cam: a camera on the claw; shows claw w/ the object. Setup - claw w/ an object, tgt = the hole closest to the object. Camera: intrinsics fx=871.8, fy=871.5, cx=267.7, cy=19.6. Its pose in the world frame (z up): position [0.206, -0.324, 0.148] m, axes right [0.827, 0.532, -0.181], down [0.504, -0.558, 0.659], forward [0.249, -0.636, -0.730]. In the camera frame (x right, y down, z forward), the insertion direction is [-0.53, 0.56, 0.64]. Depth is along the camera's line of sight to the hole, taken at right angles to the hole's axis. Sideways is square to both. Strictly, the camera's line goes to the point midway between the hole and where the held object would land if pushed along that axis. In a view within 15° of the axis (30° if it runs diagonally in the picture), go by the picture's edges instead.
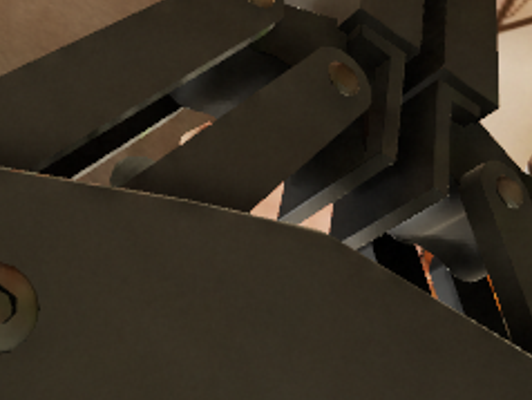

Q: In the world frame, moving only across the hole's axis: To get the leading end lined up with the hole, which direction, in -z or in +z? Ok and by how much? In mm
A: 0 mm
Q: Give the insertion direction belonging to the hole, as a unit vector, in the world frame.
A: [0.00, -1.00, 0.00]
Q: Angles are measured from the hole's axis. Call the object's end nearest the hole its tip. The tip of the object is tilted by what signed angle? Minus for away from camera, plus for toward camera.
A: +7°
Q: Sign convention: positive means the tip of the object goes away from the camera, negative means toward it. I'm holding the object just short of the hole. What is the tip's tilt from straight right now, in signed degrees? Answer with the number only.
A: -7
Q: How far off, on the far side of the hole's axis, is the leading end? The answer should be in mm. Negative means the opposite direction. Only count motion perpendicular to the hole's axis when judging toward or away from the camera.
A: 2
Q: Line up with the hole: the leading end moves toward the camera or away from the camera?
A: Toward
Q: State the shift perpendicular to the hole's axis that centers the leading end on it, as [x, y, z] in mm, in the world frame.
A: [-3.9, 0.0, 0.5]
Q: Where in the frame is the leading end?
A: [202, 162]
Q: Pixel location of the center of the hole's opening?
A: [143, 187]
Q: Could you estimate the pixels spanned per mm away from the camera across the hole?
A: 5.5
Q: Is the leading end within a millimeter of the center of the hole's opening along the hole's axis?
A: No
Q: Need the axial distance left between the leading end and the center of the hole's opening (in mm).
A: 11 mm
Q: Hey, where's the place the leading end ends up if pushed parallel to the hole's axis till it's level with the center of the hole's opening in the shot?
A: [166, 196]
